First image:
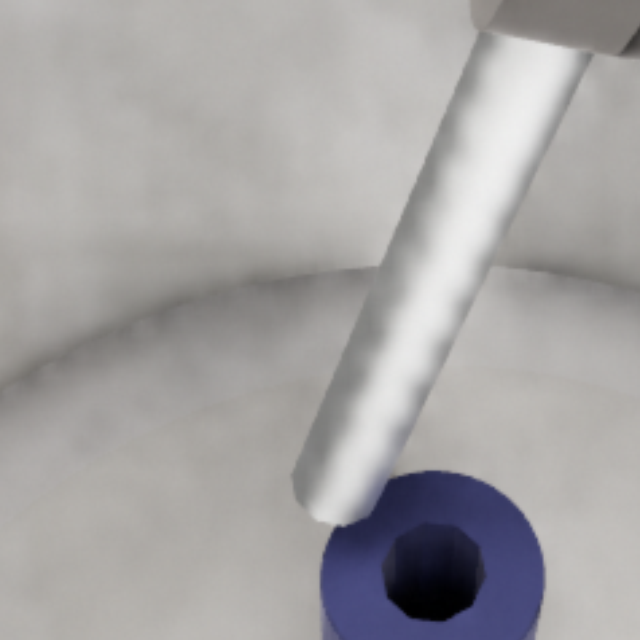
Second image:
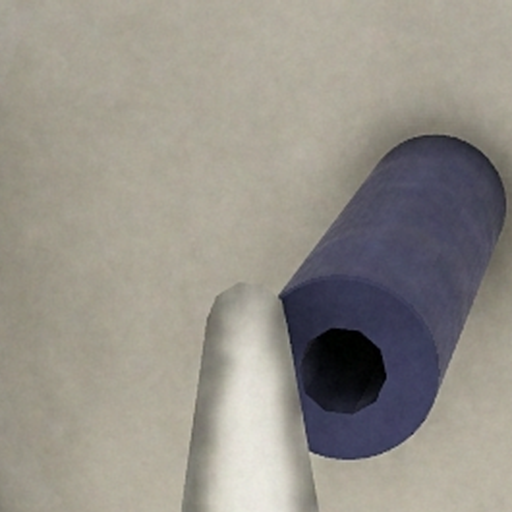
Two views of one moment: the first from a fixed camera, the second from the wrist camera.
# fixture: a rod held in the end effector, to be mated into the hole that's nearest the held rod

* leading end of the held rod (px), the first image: (336, 485)
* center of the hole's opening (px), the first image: (433, 571)
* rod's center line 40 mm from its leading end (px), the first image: (528, 62)
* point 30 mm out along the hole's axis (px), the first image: (452, 350)
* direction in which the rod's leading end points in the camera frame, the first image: [-0.35, 0.63, 0.69]
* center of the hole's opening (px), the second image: (342, 371)
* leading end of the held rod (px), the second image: (246, 323)
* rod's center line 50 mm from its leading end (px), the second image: (251, 490)
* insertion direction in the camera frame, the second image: [0.22, -0.41, 0.88]
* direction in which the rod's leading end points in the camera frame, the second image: [-0.02, -0.28, 0.96]
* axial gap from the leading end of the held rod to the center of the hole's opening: 3.0 mm
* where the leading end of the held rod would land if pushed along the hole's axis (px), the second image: (256, 310)
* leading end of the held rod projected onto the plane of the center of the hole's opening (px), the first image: (336, 504)

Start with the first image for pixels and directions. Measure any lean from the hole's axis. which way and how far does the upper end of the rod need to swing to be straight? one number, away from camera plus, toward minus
-9°

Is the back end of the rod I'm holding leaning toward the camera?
No.

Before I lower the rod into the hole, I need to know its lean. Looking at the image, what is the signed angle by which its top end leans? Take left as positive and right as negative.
-14°

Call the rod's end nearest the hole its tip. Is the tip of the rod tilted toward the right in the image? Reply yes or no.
no

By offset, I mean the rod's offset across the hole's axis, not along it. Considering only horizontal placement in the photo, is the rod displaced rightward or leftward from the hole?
It's displaced leftward.

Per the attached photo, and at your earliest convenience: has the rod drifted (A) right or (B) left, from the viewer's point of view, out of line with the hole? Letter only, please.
B

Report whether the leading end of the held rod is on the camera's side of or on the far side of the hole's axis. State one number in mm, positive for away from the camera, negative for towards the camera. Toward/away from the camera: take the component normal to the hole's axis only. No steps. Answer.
4.5

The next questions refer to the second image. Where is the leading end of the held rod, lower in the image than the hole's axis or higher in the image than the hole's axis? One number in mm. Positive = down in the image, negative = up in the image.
-4.2

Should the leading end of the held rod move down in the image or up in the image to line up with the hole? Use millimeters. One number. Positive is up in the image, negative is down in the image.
-4.2

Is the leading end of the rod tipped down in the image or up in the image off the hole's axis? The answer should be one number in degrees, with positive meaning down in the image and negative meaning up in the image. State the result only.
9

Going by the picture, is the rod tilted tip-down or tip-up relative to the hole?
tip-down
